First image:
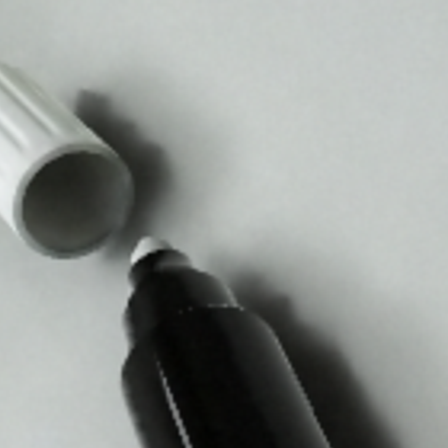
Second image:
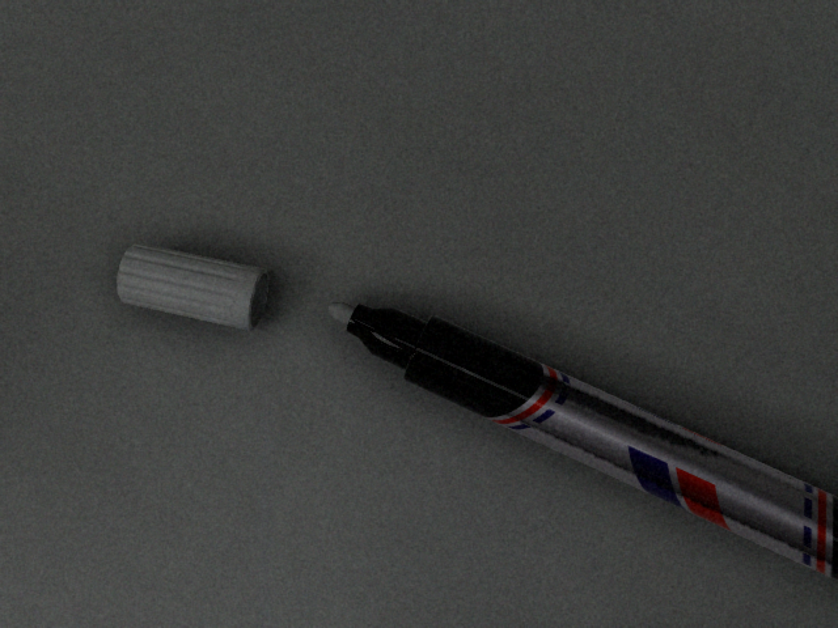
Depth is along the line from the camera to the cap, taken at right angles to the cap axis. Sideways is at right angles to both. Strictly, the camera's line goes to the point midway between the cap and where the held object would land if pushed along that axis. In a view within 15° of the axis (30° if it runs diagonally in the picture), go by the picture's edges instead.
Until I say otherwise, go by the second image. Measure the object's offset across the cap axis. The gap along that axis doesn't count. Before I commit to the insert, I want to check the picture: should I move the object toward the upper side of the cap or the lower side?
Move it toward the lower side in the picture.
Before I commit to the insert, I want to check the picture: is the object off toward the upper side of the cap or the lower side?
It's off toward the upper side in the picture.
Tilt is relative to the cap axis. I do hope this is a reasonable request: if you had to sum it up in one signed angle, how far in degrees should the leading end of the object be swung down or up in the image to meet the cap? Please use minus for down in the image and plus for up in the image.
-12°
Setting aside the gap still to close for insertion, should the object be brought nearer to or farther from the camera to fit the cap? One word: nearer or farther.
nearer
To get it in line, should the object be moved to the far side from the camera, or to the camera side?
To the camera side, 1.6 mm.
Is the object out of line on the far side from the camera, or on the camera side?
On the far side from the camera, 1.6 mm.
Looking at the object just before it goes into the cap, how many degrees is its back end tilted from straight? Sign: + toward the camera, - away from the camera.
+5°
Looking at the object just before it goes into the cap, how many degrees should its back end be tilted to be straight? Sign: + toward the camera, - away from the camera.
-5°
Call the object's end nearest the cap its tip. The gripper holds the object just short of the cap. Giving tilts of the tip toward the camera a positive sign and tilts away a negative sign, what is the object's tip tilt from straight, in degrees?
-5°
